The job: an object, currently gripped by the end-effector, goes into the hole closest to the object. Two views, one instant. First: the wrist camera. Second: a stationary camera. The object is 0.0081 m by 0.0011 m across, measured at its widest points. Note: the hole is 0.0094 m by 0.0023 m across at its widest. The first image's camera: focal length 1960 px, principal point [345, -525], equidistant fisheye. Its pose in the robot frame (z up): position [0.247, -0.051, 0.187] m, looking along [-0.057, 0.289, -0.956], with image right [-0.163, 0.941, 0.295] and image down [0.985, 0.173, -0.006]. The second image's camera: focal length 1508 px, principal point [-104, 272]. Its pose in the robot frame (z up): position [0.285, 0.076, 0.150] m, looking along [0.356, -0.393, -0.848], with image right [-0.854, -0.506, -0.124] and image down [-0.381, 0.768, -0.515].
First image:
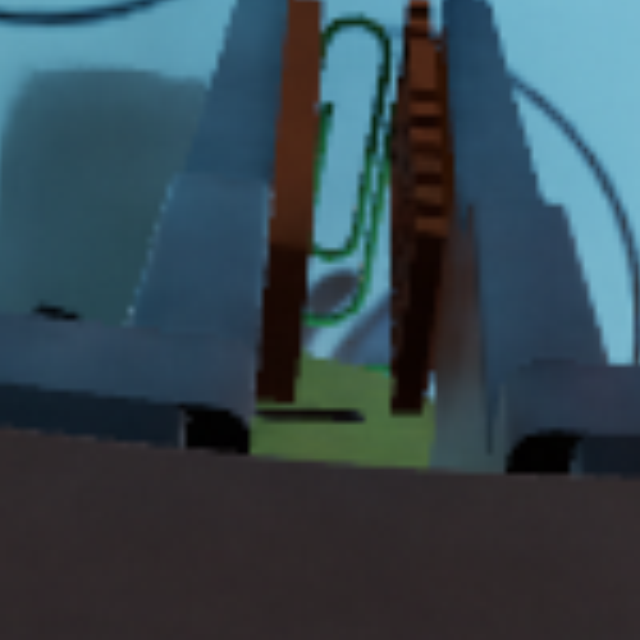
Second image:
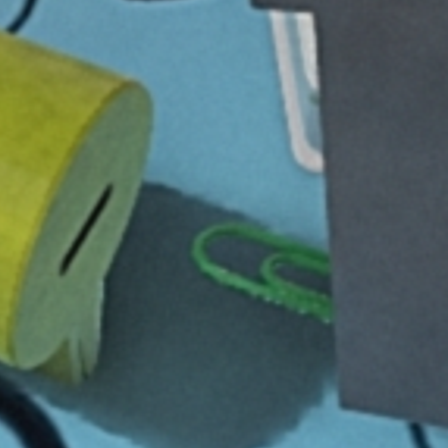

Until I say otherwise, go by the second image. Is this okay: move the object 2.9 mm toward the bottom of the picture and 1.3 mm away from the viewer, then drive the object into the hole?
Not yet. Swing the object's tail end 2 degrees toward the bottom of the picture, pivoting on its leading end. Twist it 18 degrees anticlockwise, as seen from its tail end. Then make that move, and slide it straight in.
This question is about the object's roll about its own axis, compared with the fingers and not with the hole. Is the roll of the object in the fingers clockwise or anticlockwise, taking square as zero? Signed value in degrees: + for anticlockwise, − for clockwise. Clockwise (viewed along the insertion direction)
-2
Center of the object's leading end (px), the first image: [315, 326]
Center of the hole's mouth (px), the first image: [308, 414]
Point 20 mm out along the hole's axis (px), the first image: [344, 215]
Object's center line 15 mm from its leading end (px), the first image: [341, 172]
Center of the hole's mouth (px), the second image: [86, 229]
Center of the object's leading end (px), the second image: [195, 239]
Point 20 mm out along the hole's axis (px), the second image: [287, 312]
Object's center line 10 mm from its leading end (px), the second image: [301, 277]
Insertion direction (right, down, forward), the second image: [-0.85, -0.38, 0.36]
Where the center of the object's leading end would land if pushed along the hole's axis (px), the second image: [95, 198]
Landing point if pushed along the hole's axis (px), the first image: [297, 426]
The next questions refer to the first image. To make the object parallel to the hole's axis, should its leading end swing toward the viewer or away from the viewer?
Toward
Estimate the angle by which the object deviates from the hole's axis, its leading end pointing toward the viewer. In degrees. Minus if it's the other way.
-3
